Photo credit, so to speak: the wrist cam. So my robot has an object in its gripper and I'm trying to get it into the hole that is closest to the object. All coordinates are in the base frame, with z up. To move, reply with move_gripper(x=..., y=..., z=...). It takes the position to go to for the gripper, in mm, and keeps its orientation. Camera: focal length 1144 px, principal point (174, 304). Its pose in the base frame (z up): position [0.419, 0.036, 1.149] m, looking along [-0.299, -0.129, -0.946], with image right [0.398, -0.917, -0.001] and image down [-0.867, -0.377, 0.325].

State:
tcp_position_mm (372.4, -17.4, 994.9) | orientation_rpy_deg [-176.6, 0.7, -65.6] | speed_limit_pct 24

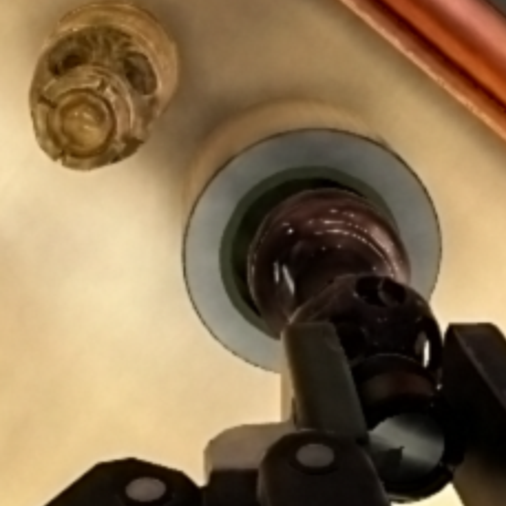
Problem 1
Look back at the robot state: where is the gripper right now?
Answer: (372.4, -17.4, 994.9)
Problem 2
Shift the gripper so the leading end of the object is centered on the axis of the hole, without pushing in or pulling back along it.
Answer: move_gripper(x=371.2, y=-16.0, z=994.9)
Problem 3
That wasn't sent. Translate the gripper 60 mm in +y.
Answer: move_gripper(x=372.4, y=42.6, z=994.9)
